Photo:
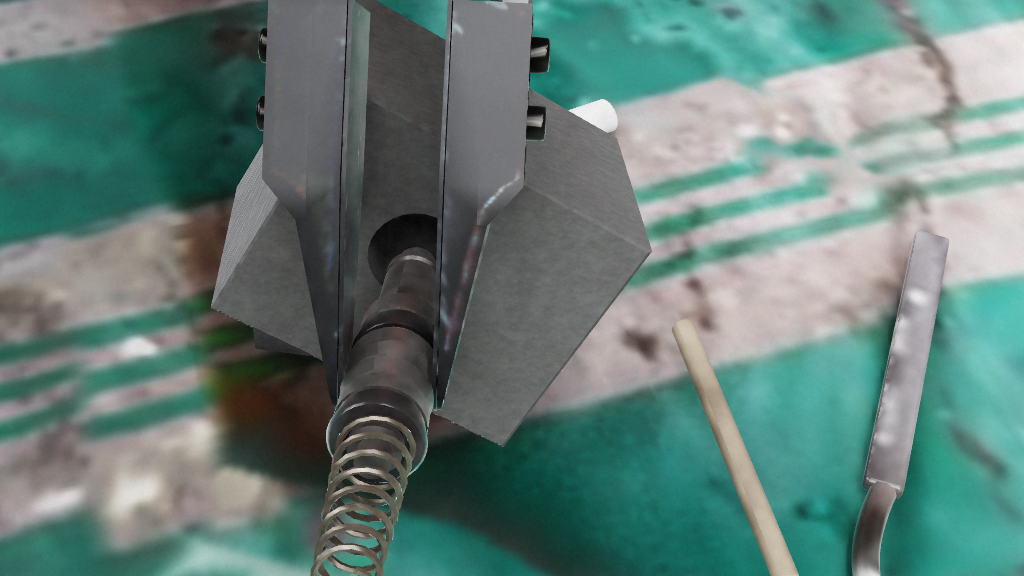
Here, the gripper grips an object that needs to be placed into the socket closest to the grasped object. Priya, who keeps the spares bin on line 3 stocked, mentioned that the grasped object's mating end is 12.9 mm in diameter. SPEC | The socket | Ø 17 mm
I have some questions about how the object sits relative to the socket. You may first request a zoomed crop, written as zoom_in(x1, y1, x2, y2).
zoom_in(250, 100, 590, 440)
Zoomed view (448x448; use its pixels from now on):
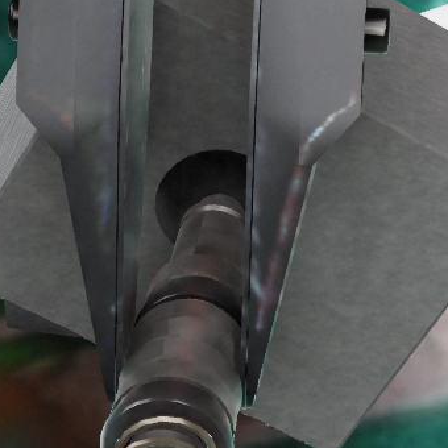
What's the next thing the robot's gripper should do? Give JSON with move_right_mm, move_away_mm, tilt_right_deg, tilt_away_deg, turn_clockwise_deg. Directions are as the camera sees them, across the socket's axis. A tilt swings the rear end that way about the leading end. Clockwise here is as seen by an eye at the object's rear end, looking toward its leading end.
{"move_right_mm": -0.2, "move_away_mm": 1.7, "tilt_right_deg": 6, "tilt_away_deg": 3, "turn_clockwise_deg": 0}
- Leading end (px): (220, 217)
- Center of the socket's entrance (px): (218, 205)
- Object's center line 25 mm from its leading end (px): (198, 309)
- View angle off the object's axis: 27°
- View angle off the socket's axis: 29°
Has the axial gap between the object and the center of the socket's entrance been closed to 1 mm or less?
No
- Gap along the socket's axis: 6.2 mm
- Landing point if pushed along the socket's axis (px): (219, 194)
